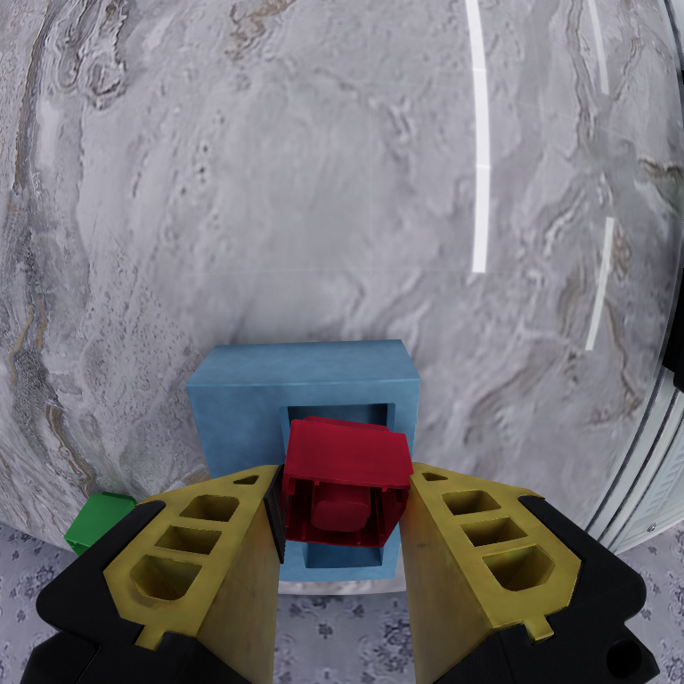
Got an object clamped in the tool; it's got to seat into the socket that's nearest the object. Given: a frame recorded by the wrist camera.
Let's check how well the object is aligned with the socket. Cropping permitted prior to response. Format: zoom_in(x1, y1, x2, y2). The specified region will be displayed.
zoom_in(230, 340, 460, 570)
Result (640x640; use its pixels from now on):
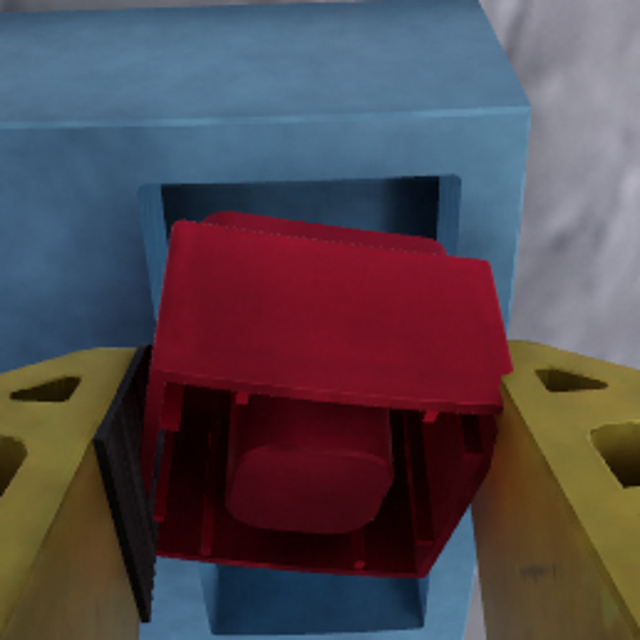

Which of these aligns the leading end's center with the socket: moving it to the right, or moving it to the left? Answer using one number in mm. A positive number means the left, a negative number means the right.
0

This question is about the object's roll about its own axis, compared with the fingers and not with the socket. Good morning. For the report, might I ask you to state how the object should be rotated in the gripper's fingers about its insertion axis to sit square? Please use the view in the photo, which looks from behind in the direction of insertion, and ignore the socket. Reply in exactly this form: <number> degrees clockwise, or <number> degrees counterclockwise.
11 degrees counterclockwise

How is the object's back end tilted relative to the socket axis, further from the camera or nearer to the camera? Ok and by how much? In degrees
further, 7°

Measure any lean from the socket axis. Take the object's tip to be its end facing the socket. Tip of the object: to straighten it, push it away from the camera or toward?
Away

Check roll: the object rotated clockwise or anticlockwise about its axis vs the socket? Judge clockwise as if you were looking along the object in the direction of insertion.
clockwise

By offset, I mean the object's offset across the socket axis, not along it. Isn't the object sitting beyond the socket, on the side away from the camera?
No

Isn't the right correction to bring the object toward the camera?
No

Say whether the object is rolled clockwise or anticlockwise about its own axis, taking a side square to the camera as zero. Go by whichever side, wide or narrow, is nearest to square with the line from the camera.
clockwise

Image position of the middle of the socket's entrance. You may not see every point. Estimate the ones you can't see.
(303, 307)

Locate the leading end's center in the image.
(306, 310)

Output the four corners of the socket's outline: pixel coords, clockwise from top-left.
(136, 184), (461, 174), (445, 404), (170, 413)

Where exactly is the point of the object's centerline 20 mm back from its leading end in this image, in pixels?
(307, 457)

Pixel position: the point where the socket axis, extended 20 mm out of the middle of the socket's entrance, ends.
(307, 430)

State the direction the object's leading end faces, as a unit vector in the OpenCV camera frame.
[-0.01, -0.47, 0.88]

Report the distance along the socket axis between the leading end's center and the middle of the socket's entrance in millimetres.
5 mm

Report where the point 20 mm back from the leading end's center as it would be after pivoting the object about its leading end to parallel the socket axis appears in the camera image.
(310, 442)

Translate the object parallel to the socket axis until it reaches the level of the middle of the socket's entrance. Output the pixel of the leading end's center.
(305, 282)

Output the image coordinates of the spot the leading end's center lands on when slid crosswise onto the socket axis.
(304, 336)
